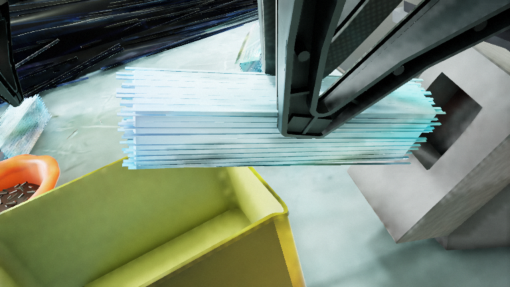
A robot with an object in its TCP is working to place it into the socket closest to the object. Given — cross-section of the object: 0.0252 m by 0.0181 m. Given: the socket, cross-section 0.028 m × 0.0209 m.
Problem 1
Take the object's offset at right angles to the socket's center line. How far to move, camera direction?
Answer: 3.7 mm toward the camera.

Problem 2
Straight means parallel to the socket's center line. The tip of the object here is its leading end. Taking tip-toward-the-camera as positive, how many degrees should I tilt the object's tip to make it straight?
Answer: -14 degrees

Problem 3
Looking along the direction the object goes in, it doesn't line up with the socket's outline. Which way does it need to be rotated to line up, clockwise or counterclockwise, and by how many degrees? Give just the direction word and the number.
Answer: counterclockwise 5

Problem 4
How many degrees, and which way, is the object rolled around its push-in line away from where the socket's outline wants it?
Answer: 5° clockwise.

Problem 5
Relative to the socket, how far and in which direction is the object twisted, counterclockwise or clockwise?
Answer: It's twisted 5° clockwise.

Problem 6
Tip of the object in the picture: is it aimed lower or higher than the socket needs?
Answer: higher

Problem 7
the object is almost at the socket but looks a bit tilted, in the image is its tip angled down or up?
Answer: its tip is angled up.

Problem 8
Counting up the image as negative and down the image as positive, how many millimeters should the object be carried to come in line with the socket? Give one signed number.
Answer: -1.1 mm
